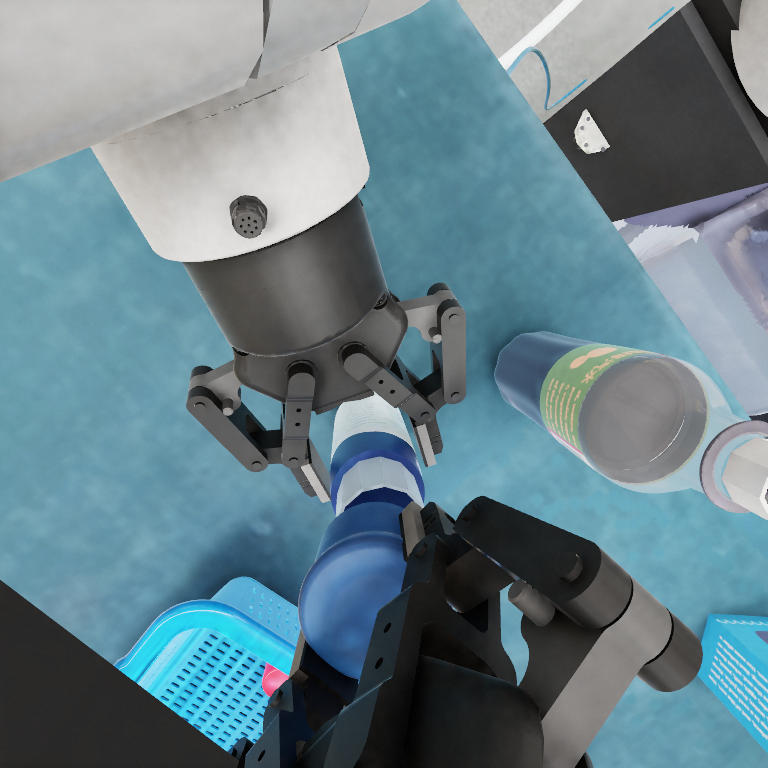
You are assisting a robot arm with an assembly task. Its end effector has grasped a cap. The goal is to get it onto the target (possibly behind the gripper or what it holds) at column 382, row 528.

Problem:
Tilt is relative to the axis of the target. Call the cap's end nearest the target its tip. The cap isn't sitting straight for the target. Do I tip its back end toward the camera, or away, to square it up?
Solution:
Away

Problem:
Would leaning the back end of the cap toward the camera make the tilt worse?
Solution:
Yes

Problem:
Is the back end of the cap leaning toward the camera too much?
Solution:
Yes

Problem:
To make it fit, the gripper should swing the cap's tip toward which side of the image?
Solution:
Left

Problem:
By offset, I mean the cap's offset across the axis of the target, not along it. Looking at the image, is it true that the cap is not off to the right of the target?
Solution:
Yes

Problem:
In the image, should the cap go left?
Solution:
No

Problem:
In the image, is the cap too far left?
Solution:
Yes

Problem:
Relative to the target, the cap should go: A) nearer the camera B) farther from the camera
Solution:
A
